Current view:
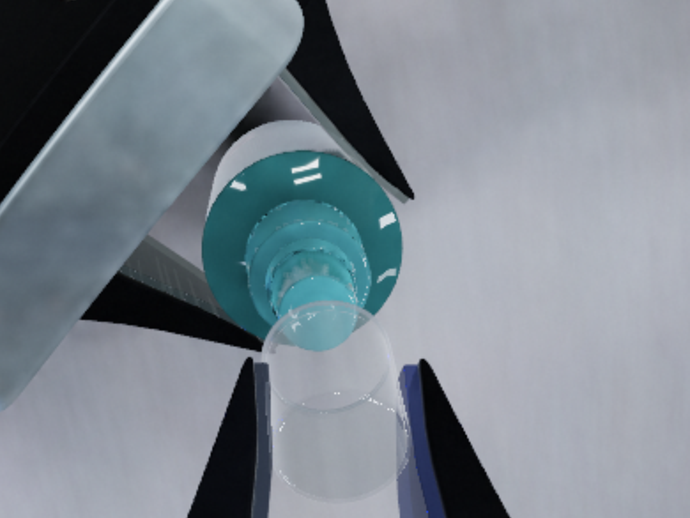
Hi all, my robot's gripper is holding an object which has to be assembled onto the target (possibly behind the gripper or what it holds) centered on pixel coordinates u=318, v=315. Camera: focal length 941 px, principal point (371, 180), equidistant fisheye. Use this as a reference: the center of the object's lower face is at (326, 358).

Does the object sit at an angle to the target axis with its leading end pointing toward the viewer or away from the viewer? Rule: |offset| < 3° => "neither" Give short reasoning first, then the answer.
If it were straight, the object would be seen about 21° from end-on
It's seen about 30° from end-on
Its back end leans 30 - 21 = 9° away from the viewer, so its leading end points toward the viewer
=> toward
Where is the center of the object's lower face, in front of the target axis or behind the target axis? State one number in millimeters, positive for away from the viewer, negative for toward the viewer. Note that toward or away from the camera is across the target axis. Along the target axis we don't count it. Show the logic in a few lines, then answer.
Leading end at (326, 358), target at (318, 315)
Gap along the axis ≈ 22.8 mm
Pushed straight on, it lands at (317, 313)
Its miss has a component of 2.0 px toward the viewer
Scale that way ≈ 5.25 px/mm
Offset = 2.0 / 5.25 = 0.4 mm
=> -0.4
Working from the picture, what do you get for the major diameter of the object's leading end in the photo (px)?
131 px
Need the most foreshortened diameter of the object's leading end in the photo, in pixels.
112 px
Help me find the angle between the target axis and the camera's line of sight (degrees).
19°
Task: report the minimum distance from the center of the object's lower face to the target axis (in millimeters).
0.4 mm
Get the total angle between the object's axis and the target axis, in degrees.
9°
